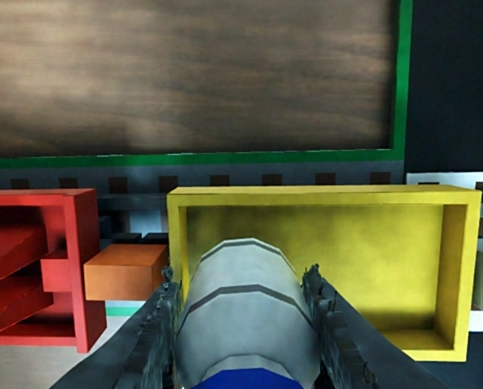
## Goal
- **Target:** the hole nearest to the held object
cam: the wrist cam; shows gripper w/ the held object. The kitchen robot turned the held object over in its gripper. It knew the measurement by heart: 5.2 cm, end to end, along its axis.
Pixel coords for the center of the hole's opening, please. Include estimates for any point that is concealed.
[317, 278]
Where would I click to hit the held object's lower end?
[243, 286]
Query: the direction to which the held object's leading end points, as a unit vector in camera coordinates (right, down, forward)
[0.04, -0.27, 0.96]
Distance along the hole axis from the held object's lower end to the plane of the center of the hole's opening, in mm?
4.8 mm
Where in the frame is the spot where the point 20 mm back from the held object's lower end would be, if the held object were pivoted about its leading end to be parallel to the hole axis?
[243, 319]
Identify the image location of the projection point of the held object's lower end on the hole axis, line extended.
[321, 285]
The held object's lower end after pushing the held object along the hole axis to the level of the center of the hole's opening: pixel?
[243, 280]
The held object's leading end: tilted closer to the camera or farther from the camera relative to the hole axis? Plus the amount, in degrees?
7° closer
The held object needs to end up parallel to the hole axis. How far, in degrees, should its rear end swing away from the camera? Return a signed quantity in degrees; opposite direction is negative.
-7
